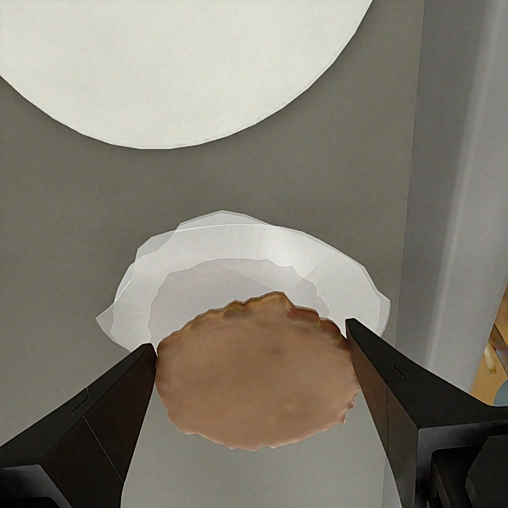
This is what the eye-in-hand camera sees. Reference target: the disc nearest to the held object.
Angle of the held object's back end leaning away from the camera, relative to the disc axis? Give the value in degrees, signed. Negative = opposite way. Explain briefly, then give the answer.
Leading end at (255, 375)
10 mm back along its center line: (254, 393)
If it were straight, that would be at (255, 395)
The difference has a component of 2.0 px towards the camera
At about 1.16 px/mm, that's 2.0 / 1.16 = 1.7 mm
Its back end leans asin(1.7 / 10) = 10° that way, so its leading end points away from the camera
=> -10

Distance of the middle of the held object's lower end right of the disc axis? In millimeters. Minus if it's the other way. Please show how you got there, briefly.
Leading end at (255, 375), disc at (243, 330)
Gap along the axis ≈ 20.9 mm
Pushed straight on, it lands at (254, 336)
Its miss has a component of 11.9 px right
Scale that way ≈ 2.06 px/mm
Offset = 11.9 / 2.06 = 5.8 mm
=> +5.8

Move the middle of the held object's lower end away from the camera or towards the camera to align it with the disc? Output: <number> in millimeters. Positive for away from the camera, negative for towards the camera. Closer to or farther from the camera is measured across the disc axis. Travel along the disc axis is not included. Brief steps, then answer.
Leading end at (255, 375), disc at (243, 330)
Gap along the axis ≈ 20.9 mm
Pushed straight on, it lands at (254, 336)
Its miss has a component of 6.5 px away from the camera
Scale that way ≈ 1.24 px/mm
Offset = 6.5 / 1.24 = 5.2 mm
=> -5.2

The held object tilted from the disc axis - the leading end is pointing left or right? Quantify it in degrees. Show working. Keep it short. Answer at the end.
Leading end at (255, 375)
10 mm back along its center line: (254, 393)
If it were straight, that would be at (255, 395)
The difference has a component of 0.3 px left
At about 2.3 px/mm, that's 0.3 / 2.3 = 0.1 mm
Its back end leans asin(0.1 / 10) = 1° that way, so its leading end points right
=> 1° right
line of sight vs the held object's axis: 49°
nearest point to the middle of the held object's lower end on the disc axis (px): (242, 368)
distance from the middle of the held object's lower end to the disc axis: 7.8 mm
